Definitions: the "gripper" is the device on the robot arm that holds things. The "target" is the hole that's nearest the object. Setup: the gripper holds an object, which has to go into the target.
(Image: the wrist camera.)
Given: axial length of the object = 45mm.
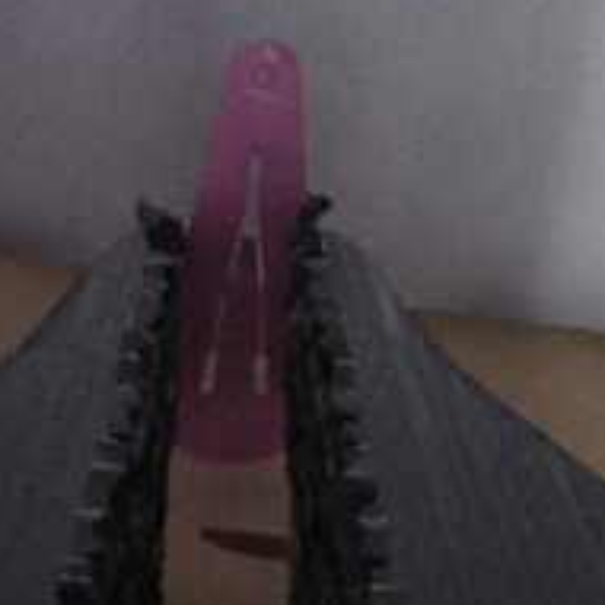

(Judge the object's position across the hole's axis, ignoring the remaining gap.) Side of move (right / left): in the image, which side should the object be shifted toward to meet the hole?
Right
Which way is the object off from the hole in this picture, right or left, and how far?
Left, 5.9 mm
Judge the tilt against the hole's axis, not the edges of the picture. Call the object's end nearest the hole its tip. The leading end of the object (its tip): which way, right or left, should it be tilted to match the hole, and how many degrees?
Left, 4.1°
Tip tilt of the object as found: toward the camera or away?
As found, the tip is tilted 11.3° away from the camera.
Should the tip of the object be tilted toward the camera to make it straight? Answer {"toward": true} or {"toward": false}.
{"toward": true}
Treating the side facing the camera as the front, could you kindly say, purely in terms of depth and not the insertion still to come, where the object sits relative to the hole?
Behind it
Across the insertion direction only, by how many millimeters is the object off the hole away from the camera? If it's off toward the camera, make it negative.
+2.4 mm
